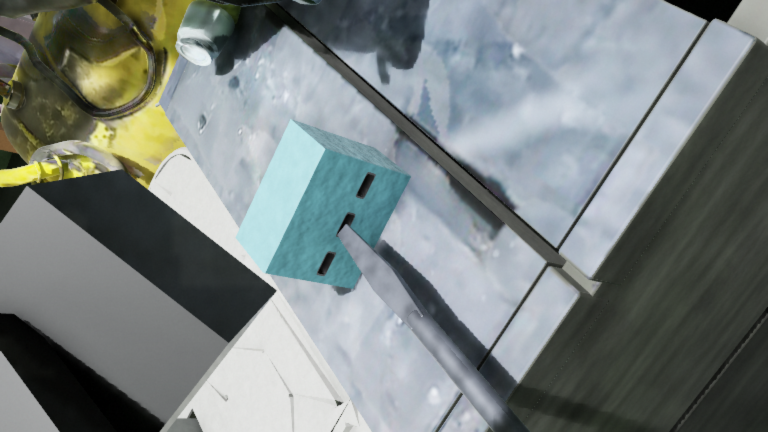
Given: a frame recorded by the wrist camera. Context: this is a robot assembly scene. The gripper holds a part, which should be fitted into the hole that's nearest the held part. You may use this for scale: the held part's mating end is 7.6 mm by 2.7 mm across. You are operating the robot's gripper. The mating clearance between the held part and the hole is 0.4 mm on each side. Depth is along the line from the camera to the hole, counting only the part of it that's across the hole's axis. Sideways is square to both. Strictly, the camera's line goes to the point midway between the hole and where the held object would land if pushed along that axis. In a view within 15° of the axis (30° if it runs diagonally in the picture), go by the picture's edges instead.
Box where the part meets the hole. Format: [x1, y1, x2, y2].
[290, 180, 390, 280]
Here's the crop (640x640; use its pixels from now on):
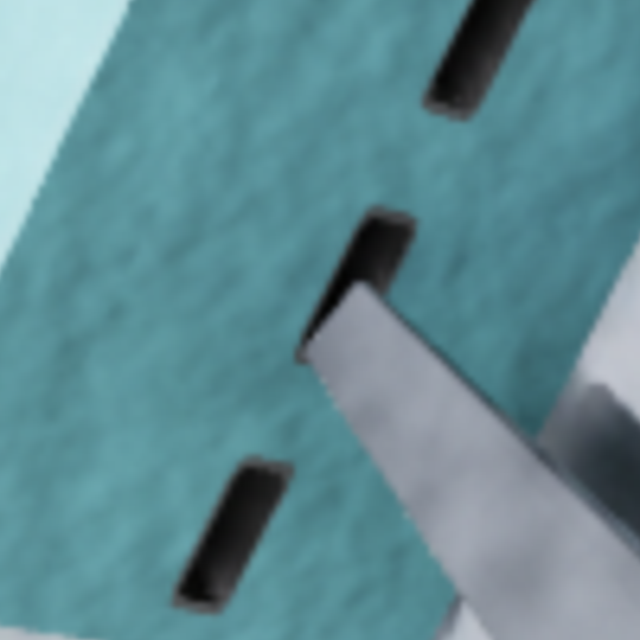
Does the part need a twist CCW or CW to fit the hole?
It needs a 13° twist CCW.
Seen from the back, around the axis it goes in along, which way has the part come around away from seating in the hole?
Clockwise
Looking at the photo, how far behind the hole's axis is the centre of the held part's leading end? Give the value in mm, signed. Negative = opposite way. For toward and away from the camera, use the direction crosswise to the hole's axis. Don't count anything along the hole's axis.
-2.4
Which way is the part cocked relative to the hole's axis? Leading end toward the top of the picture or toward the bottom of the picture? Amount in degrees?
Up, 4°
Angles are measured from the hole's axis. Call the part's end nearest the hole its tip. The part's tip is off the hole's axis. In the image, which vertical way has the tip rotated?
Up
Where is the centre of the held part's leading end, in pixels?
[334, 316]
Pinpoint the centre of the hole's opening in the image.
[356, 289]
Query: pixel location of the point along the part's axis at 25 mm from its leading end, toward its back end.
[562, 588]
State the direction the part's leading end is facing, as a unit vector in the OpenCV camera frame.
[-0.48, -0.51, 0.71]
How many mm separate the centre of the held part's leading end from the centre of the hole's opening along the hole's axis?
2.9 mm
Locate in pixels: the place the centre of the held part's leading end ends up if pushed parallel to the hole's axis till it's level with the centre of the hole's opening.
[308, 290]
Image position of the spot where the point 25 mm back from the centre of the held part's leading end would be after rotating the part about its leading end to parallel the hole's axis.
[584, 564]
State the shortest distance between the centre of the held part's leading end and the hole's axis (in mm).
3.0 mm
